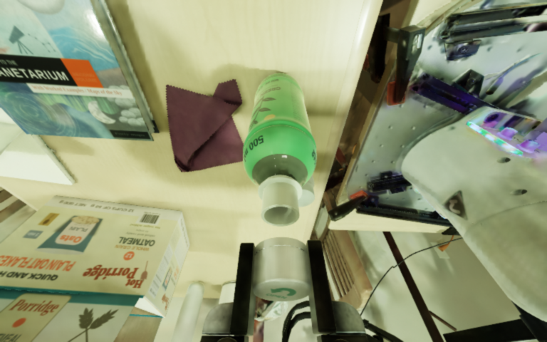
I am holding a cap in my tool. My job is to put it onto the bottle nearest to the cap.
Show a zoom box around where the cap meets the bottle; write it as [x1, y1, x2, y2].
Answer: [200, 180, 360, 340]
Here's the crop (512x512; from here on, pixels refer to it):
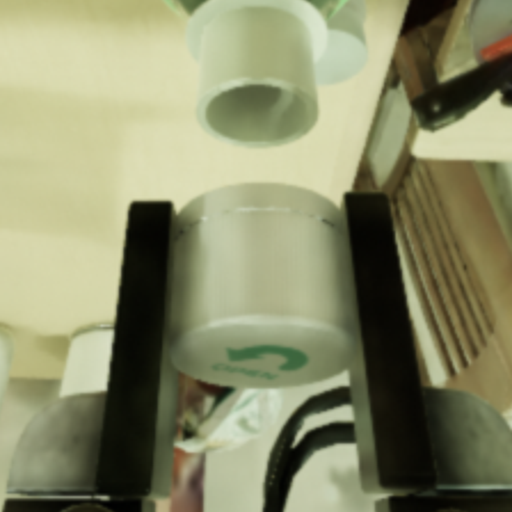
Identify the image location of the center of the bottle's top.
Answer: (257, 116)
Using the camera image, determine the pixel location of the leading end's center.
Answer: (259, 227)
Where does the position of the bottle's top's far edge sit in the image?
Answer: (257, 149)
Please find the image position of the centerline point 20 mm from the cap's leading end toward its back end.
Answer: (263, 354)
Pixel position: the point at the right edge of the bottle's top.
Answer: (319, 116)
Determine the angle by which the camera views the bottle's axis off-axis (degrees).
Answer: 57°
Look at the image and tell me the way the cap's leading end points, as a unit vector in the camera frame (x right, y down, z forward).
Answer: [0.00, -0.63, 0.77]
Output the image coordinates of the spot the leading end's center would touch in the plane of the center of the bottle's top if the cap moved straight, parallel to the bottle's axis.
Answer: (258, 122)
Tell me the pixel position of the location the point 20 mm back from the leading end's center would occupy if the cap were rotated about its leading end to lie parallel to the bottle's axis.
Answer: (261, 356)
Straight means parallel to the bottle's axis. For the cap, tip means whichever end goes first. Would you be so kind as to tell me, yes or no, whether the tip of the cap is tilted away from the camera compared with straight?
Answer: Yes
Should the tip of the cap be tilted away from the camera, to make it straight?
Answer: No
